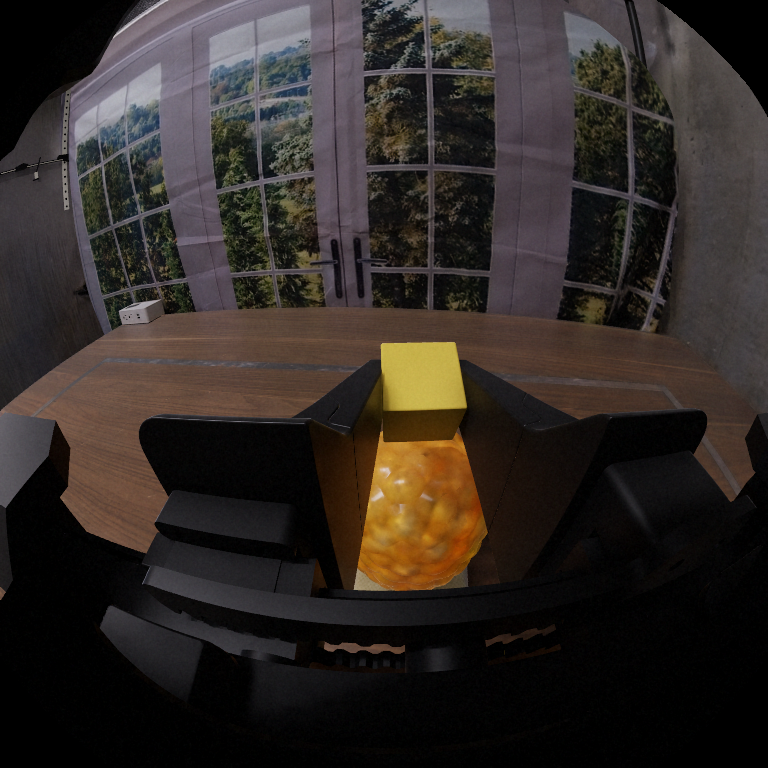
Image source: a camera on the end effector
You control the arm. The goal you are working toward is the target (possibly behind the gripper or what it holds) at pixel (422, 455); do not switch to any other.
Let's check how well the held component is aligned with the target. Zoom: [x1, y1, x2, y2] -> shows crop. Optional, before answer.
[290, 310, 540, 560]
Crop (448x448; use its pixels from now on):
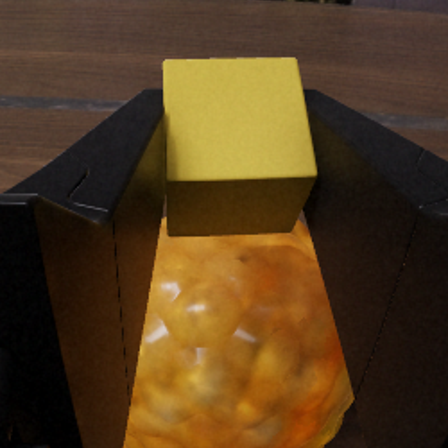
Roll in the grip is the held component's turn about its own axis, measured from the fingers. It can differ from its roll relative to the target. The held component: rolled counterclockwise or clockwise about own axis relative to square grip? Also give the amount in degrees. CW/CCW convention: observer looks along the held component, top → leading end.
counterclockwise, 2°
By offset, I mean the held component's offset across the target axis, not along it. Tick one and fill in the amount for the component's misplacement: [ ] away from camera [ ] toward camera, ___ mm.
Toward camera, 9.1 mm
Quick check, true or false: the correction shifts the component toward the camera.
False
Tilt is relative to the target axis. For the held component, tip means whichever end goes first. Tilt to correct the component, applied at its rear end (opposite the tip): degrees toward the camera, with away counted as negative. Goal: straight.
-27°
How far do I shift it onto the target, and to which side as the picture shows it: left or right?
3.2 mm to the right
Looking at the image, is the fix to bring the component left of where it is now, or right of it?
The fix is to bring it right.
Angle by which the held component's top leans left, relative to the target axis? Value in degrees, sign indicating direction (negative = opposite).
-4
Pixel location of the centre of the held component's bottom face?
(226, 180)
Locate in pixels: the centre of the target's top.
(236, 260)
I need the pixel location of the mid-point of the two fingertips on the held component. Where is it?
(219, 115)
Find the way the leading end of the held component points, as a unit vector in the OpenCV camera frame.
[0.01, 0.53, 0.85]
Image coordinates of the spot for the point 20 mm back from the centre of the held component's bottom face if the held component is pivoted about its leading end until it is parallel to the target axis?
(228, 93)
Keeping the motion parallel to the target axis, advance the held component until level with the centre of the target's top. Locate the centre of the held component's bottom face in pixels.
(222, 286)
